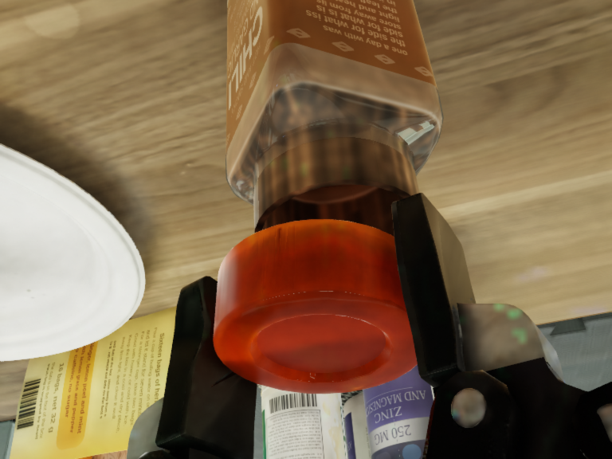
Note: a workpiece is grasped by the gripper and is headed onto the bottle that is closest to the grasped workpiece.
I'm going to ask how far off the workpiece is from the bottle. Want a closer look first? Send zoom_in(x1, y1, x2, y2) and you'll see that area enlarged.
zoom_in(130, 30, 490, 390)
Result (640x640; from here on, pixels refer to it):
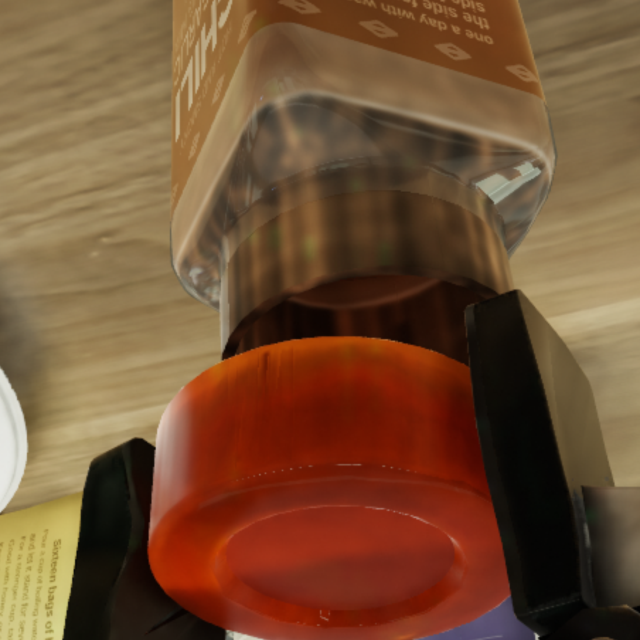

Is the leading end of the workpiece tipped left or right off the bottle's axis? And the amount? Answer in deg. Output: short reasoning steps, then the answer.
Leading end at (338, 451)
10 mm back along its center line: (339, 523)
If it were straight, that would be at (344, 525)
The difference has a component of 5.3 px left
At about 8.55 px/mm, that's 5.3 / 8.55 = 0.6 mm
Its back end leans asin(0.6 / 10) = 3° that way, so its leading end points right
=> right, 3°

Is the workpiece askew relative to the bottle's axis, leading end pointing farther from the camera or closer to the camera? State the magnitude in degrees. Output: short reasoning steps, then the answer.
Leading end at (338, 451)
10 mm back along its center line: (339, 523)
If it were straight, that would be at (344, 525)
The difference has a component of 3.0 px closer to the camera
At about 3.75 px/mm, that's 3.0 / 3.75 = 0.8 mm
Its back end leans asin(0.8 / 10) = 5° that way, so its leading end points farther from the camera
=> farther, 5°

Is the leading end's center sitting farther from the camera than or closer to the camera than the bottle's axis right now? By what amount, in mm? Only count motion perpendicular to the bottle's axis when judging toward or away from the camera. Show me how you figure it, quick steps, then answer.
Leading end at (338, 451), bottle at (373, 363)
Gap along the axis ≈ 8.3 mm
Pushed straight on, it lands at (333, 394)
Its miss has a component of 26.9 px farther from the camera
Scale that way ≈ 4.41 px/mm
Offset = 26.9 / 4.41 = 6.1 mm
=> farther, 6.1 mm

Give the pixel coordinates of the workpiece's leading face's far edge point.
(349, 540)

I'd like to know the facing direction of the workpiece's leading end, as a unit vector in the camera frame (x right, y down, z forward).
[0.01, -0.78, 0.63]

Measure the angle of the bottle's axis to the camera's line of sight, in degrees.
56°

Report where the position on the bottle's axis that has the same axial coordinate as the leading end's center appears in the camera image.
(380, 421)
